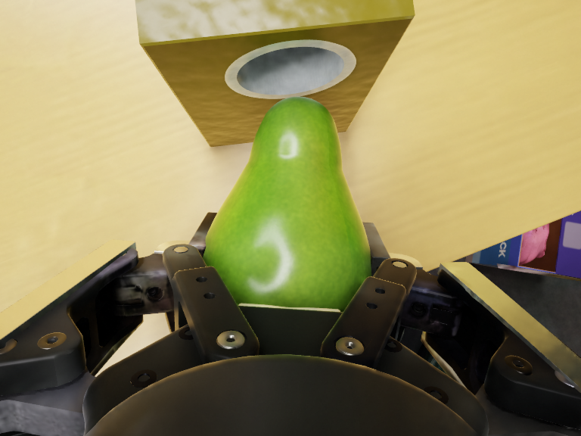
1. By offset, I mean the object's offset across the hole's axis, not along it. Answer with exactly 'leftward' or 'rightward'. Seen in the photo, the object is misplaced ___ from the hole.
rightward
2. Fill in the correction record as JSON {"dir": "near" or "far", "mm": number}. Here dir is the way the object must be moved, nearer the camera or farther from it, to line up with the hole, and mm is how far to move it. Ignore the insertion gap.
{"dir": "near", "mm": 16}
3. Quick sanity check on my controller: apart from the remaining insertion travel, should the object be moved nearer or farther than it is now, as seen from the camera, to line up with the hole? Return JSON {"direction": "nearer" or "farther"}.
{"direction": "nearer"}
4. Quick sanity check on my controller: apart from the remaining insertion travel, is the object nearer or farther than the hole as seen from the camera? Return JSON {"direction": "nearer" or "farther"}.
{"direction": "farther"}
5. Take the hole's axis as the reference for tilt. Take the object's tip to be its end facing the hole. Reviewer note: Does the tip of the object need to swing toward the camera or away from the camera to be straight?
The tip needs to swing 2° away from the camera.
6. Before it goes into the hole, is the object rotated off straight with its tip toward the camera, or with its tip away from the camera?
It's rotated with its tip toward the camera.
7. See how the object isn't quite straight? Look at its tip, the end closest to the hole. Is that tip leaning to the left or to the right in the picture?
Right
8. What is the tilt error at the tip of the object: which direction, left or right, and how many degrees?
Right, 12°
